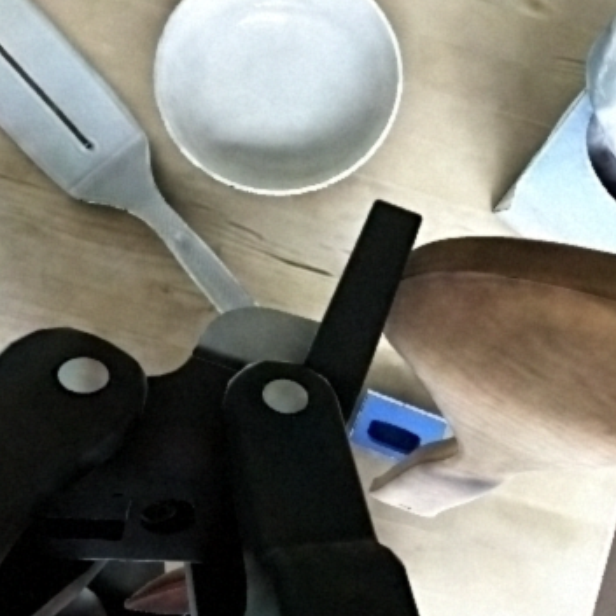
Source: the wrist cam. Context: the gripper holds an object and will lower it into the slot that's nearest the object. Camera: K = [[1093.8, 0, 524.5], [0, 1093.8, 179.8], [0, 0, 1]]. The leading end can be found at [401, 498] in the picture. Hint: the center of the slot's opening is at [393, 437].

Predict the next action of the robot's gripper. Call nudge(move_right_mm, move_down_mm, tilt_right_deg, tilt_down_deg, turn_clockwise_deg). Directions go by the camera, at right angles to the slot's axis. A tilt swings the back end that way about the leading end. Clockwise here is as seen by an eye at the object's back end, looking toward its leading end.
nudge(0.6, 0.3, -5, 12, 0)
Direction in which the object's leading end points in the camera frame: [-0.21, 0.33, 0.92]
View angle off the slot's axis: 6°
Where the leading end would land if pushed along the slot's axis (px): [392, 436]
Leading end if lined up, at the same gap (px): [403, 498]
